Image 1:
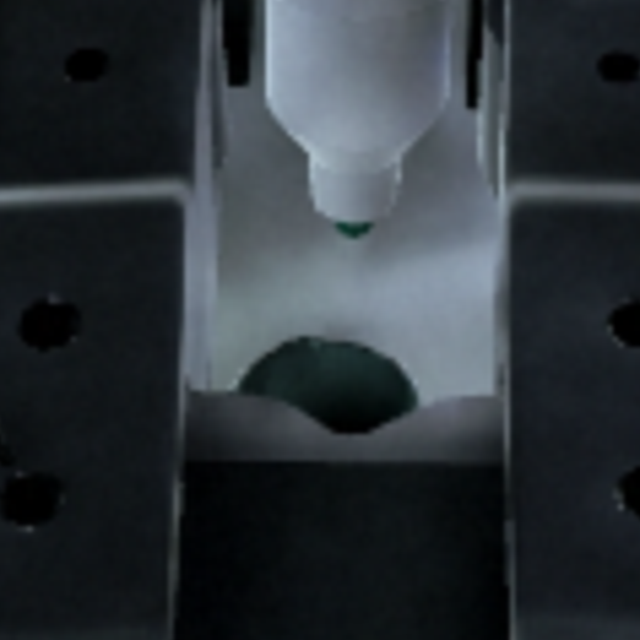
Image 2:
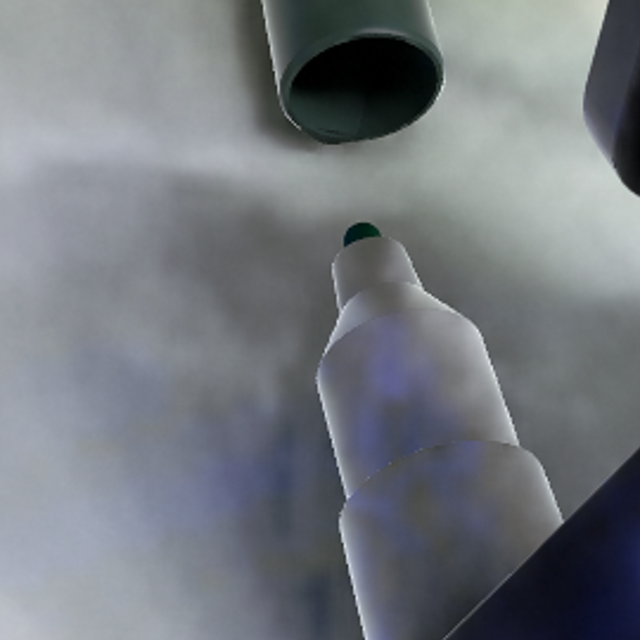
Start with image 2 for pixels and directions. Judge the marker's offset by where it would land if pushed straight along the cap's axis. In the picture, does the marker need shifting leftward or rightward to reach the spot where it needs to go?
It needs shifting rightward.
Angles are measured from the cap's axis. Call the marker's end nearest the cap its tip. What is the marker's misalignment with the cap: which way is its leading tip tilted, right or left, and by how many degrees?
Left, 4 degrees
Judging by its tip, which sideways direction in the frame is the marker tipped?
Left
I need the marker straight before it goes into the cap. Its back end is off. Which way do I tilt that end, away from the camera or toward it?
Away from the camera.
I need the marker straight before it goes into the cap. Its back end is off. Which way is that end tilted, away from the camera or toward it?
Toward the camera.
